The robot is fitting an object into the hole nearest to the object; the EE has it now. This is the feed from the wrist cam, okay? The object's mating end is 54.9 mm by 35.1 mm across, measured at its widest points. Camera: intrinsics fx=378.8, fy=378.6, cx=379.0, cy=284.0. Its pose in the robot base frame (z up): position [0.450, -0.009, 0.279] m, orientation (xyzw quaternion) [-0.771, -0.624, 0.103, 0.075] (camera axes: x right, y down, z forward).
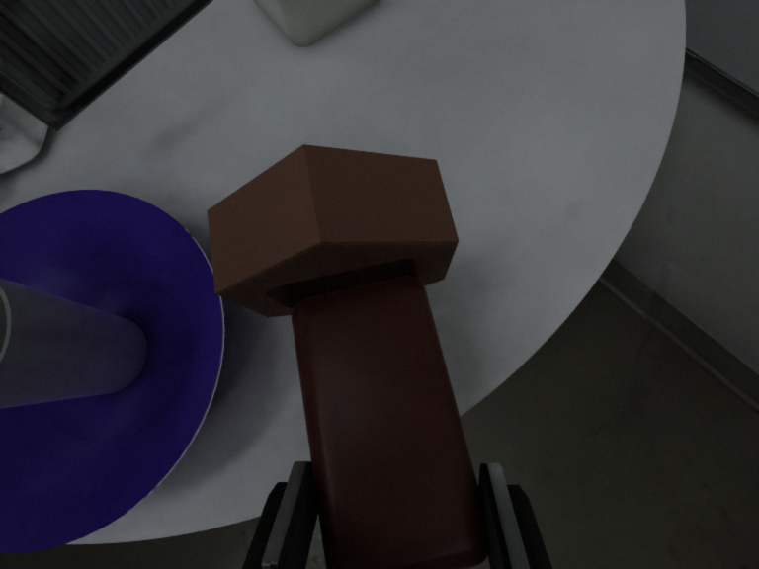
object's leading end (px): [359, 294]
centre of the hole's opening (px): [347, 286]
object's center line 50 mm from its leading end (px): [383, 415]
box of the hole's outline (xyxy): [258, 255, 420, 310]
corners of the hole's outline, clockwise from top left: [258, 290], [420, 255], [417, 282], [291, 310]
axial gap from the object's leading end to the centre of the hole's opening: 3.0 mm
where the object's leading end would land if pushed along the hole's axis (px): [357, 287]

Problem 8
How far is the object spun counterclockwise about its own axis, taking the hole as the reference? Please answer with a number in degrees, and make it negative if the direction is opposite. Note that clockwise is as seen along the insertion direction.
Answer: 1

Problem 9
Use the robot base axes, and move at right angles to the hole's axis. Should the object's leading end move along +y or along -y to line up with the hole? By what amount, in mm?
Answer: -y, 3.6 mm

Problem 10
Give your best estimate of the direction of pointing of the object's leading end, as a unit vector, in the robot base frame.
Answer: [-1.00, -0.01, -0.06]

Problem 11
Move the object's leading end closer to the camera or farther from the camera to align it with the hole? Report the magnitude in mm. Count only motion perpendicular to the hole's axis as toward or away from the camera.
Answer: closer, 5.9 mm

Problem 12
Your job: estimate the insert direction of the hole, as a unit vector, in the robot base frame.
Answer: [-1.00, 0.00, 0.00]

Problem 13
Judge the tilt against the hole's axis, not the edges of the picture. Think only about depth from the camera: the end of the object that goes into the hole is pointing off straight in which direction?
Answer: Away from the camera

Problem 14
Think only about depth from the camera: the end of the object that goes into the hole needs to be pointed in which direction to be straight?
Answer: Toward the camera

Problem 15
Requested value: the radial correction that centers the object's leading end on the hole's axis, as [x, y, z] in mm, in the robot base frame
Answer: [0.0, -3.6, 6.2]
